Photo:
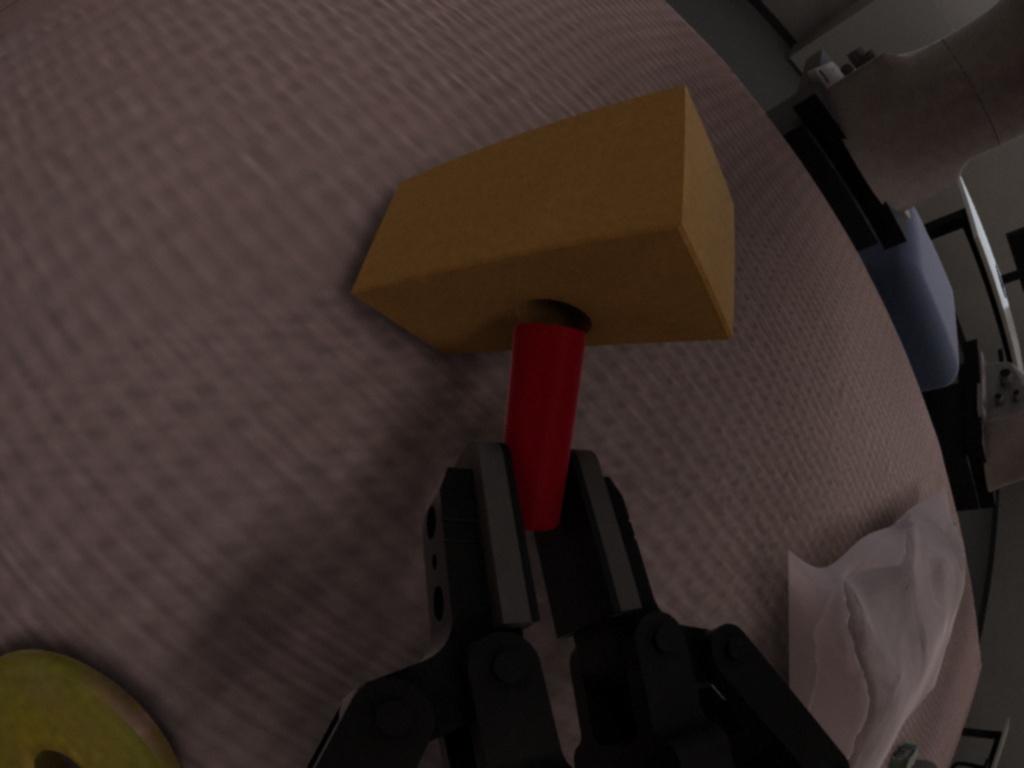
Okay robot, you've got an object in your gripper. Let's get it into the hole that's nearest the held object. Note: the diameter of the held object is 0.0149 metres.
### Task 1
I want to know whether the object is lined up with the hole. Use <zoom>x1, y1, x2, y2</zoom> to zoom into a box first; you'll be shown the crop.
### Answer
<zoom>350, 270, 740, 660</zoom>
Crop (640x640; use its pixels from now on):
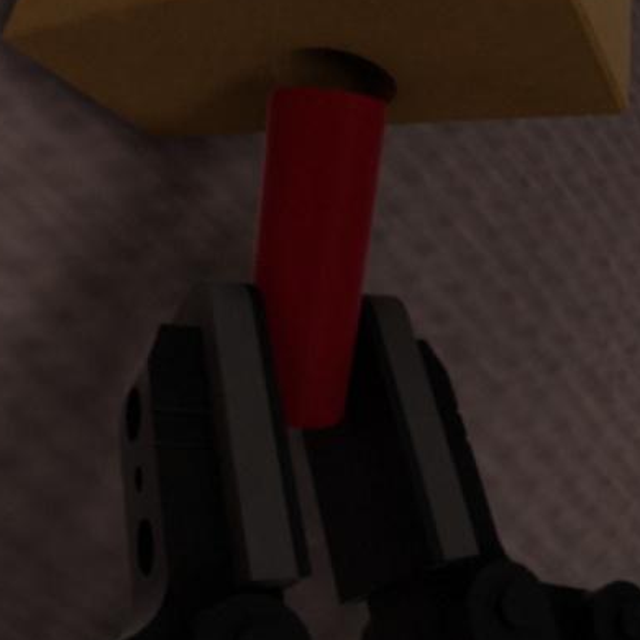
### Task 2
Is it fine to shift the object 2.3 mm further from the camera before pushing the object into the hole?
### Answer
No. Swing the object's back end 6° to the left and 15° nearer to the camera, pivoting on its leading end. Then make that move, and slide it straight in.
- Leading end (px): [328, 100]
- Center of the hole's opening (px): [334, 80]
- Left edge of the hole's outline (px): [272, 66]
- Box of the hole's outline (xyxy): [272, 47, 397, 109]
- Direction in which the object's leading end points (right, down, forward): [0.12, -0.99, 0.05]
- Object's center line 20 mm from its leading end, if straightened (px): [293, 250]
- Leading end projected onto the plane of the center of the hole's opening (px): [334, 72]
